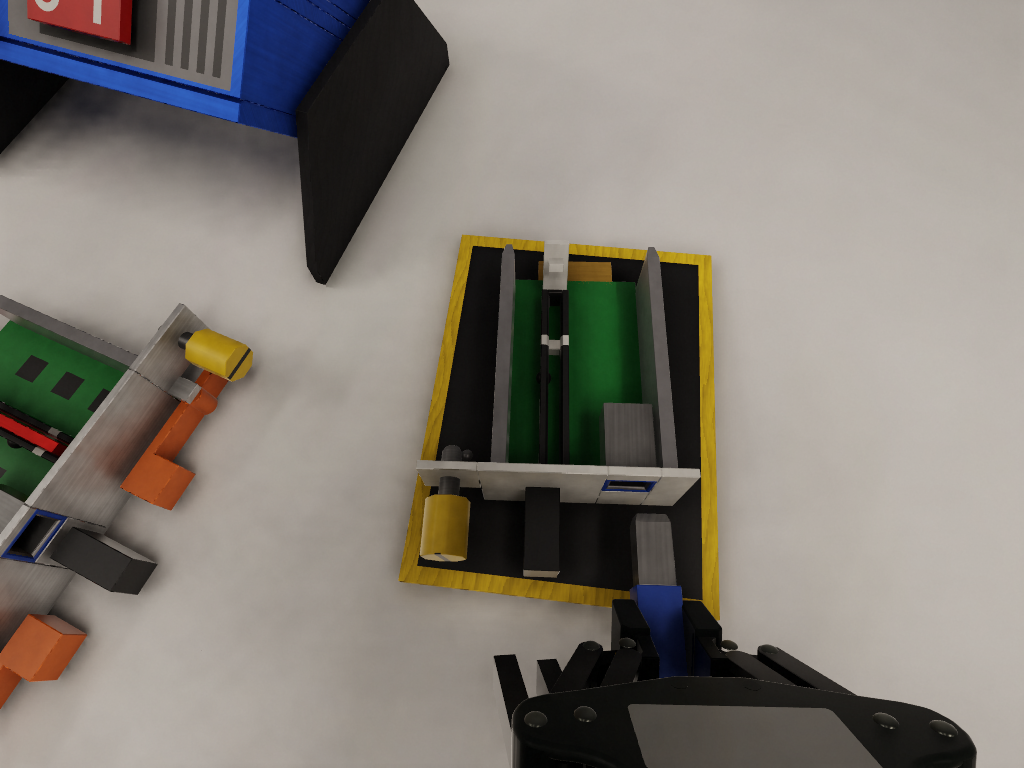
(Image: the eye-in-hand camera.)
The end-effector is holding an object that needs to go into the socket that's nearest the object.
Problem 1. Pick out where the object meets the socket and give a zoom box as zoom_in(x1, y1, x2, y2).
zoom_in(560, 470, 780, 690)
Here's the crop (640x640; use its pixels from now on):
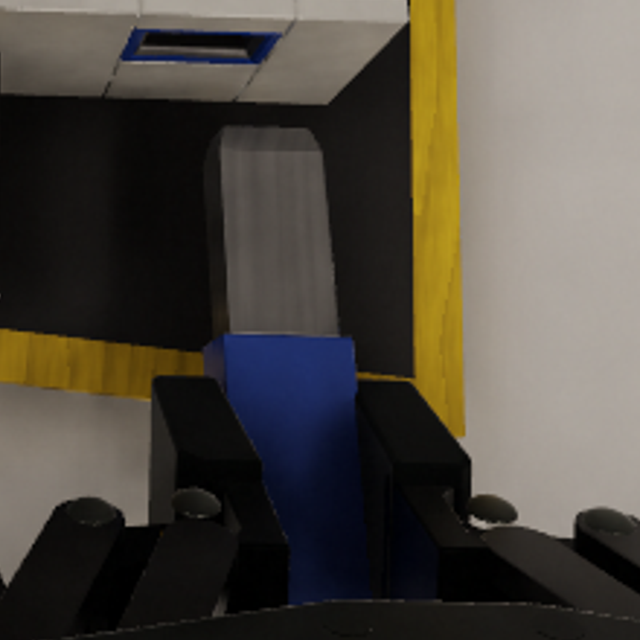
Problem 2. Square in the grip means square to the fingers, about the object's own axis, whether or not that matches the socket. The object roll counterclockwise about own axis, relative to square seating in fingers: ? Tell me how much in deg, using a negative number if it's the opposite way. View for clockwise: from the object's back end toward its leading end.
-0.6
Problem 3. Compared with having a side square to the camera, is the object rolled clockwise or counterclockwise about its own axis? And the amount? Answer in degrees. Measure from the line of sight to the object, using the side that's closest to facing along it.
Clockwise, 13.3 degrees
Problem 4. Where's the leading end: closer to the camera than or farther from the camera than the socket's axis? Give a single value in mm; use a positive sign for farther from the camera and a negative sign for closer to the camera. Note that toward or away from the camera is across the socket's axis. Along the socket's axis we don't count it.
5.1
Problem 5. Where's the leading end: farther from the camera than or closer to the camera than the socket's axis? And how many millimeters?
Farther, 5.1 mm
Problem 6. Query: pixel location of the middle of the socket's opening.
[199, 47]
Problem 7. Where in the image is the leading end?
[259, 133]
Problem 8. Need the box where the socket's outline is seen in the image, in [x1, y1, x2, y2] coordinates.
[135, 33, 266, 61]
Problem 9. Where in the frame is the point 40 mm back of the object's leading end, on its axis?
[288, 510]
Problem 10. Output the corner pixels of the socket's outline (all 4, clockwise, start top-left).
[147, 33], [266, 37], [249, 61], [135, 57]
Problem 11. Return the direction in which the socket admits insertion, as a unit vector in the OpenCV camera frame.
[0.04, -0.90, 0.43]
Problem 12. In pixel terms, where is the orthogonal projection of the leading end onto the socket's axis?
[203, 124]
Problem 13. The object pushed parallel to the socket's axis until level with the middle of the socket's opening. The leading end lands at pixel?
[254, 58]
